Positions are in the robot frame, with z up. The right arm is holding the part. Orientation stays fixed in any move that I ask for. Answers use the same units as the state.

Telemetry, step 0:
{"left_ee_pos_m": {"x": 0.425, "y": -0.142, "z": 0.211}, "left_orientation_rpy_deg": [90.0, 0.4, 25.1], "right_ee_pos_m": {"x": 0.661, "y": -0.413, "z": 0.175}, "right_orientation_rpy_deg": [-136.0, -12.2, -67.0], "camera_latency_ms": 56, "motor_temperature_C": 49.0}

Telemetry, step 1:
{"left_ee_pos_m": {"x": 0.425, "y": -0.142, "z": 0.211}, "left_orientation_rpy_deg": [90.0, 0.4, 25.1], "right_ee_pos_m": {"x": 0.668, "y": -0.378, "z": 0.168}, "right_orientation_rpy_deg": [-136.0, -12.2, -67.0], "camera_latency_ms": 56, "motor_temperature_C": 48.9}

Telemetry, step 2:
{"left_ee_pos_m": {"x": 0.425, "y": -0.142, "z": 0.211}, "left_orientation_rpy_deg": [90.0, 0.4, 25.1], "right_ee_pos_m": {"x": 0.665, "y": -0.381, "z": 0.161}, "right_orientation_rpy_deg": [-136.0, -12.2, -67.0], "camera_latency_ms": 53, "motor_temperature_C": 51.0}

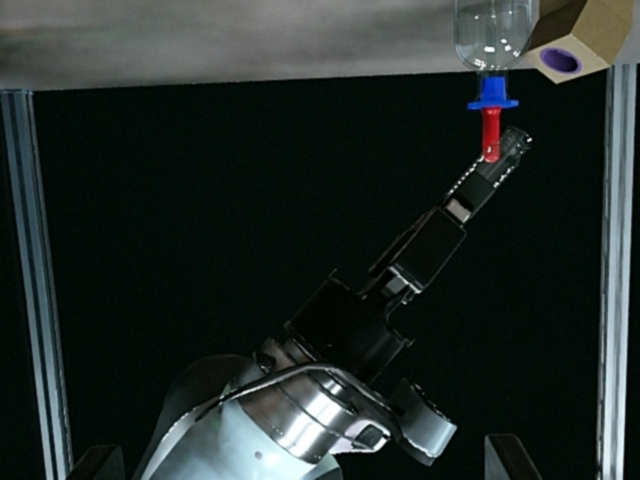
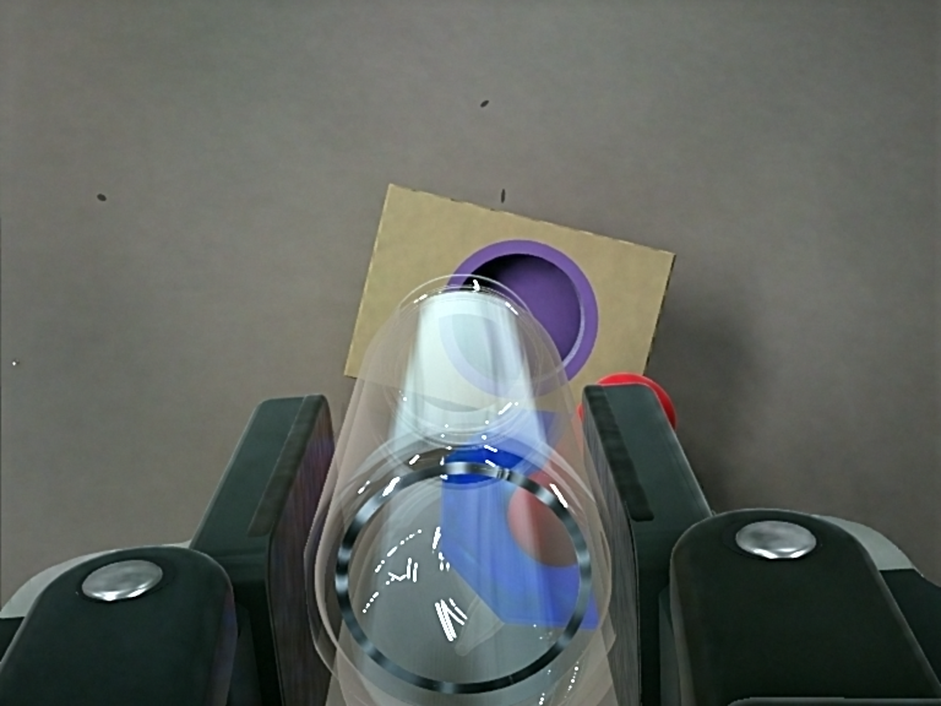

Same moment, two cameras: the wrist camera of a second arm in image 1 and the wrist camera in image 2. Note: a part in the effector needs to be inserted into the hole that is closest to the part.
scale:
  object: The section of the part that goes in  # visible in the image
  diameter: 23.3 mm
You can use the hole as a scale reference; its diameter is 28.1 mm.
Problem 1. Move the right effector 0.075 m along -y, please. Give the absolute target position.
{"x": 0.665, "y": -0.456, "z": 0.161}
